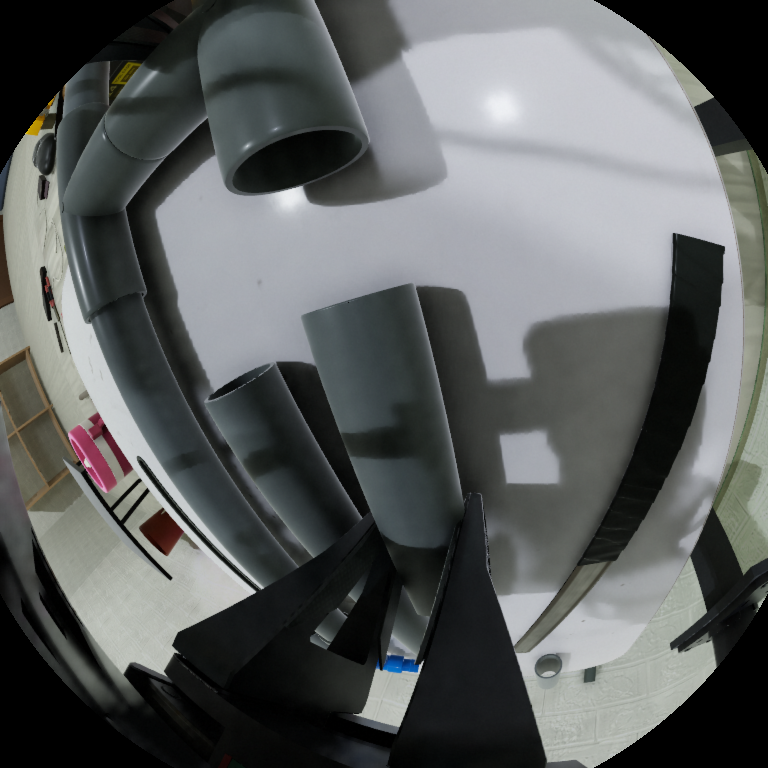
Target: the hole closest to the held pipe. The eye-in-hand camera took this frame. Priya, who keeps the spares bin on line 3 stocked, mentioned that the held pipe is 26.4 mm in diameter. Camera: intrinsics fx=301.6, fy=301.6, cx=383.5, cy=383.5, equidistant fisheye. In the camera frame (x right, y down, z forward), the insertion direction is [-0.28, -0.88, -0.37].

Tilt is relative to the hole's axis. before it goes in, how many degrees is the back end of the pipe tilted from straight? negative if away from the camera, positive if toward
+5°
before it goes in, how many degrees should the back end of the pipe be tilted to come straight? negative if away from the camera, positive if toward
-5°
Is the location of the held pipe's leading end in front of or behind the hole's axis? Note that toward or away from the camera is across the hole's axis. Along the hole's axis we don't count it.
Behind
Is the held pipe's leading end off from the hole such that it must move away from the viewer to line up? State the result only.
No
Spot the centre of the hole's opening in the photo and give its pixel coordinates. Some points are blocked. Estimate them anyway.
(297, 163)
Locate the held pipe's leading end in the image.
(356, 297)
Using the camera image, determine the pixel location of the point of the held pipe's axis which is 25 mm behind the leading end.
(386, 399)
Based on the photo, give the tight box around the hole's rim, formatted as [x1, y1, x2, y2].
[234, 130, 360, 191]
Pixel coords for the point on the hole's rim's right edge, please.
(360, 145)
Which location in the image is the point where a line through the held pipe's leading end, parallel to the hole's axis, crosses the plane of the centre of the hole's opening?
(313, 163)
